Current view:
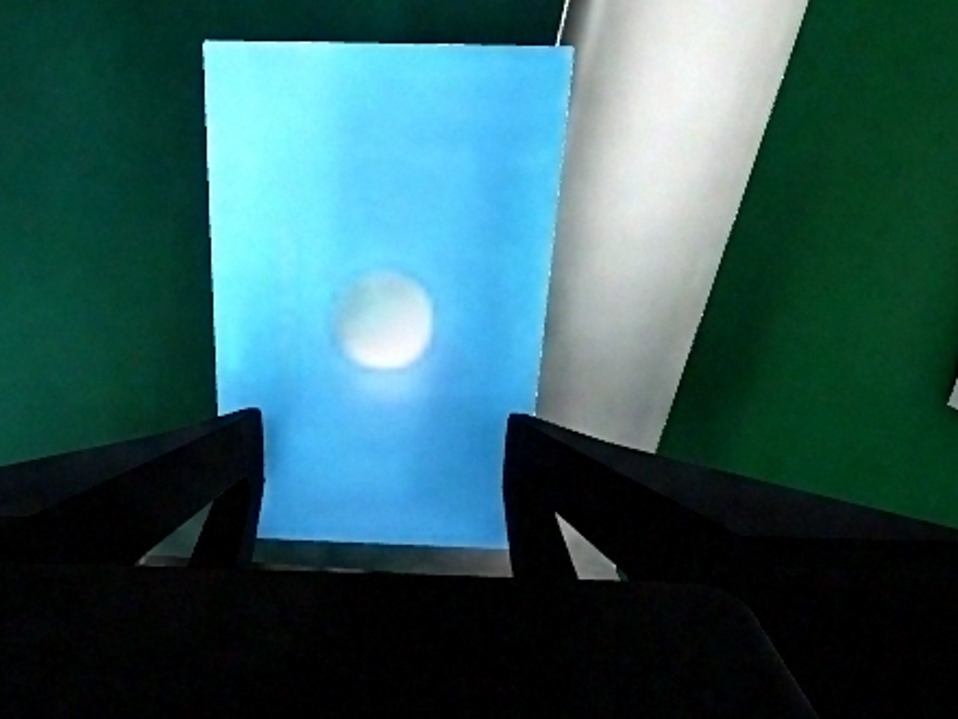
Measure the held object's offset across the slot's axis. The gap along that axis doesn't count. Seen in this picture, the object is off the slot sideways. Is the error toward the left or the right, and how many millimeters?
Toward the right, 17.6 mm
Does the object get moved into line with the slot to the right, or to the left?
left
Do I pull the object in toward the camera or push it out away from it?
Push it out away from the camera, 5.1 mm.
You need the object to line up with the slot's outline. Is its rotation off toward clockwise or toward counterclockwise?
It's off toward counterclockwise.
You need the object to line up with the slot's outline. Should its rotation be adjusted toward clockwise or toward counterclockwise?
It should be adjusted toward clockwise.
